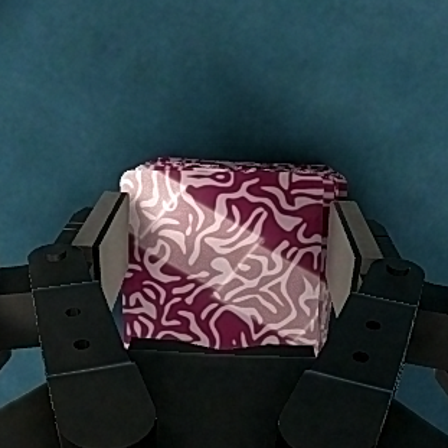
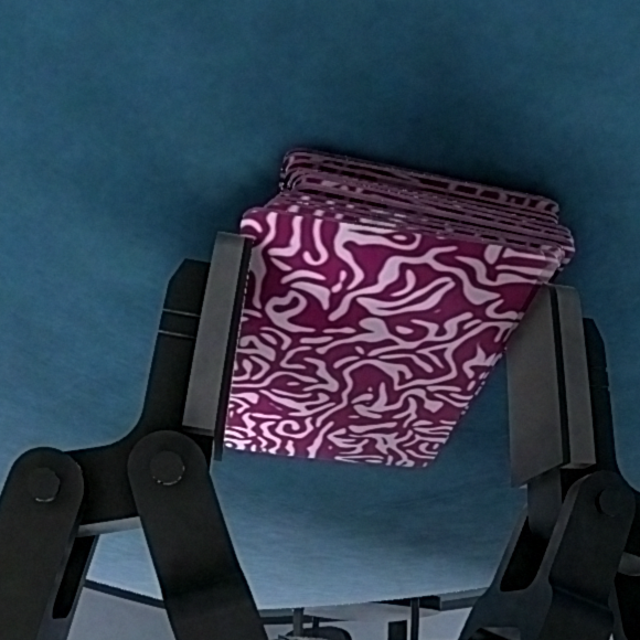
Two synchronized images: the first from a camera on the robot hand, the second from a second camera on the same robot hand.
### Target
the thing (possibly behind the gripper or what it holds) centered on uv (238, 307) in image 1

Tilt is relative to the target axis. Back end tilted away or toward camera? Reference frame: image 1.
toward
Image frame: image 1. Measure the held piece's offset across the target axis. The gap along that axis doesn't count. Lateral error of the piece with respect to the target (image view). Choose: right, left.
Left
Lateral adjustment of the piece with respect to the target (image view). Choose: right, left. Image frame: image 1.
Right
